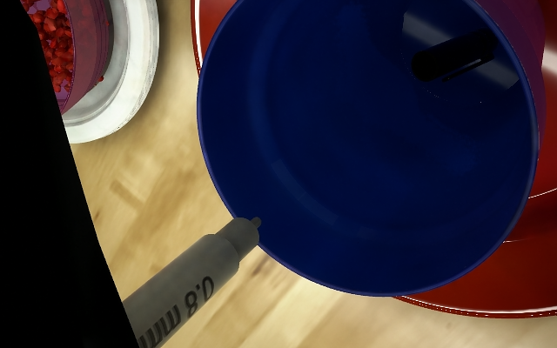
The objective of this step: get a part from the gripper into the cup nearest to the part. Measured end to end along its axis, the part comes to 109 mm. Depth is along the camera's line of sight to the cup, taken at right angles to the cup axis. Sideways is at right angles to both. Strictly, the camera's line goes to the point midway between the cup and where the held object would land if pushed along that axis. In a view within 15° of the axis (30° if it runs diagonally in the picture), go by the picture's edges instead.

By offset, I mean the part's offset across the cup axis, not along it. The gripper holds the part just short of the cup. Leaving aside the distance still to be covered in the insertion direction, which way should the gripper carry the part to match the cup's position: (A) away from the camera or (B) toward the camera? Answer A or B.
B

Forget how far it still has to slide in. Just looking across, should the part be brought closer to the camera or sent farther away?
closer
